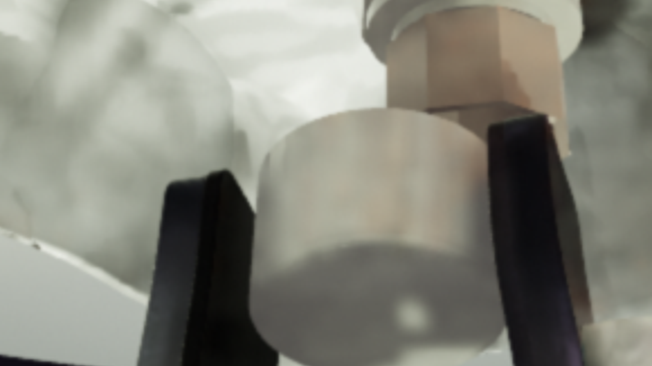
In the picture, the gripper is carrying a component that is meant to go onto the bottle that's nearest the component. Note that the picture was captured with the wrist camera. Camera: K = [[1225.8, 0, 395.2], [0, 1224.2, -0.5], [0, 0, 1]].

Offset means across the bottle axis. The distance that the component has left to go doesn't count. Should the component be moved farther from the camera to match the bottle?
Yes

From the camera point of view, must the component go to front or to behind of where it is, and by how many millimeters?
To behind, 8.0 mm
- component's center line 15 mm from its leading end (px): [380, 294]
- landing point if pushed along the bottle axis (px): [381, 121]
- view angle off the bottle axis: 63°
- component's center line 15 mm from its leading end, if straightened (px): [380, 307]
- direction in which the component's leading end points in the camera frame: [0.00, -0.69, 0.72]
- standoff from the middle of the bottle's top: 9.4 mm
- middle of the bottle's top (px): [479, 147]

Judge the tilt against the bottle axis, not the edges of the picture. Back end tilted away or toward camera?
toward

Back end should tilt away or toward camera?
away
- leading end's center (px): [381, 188]
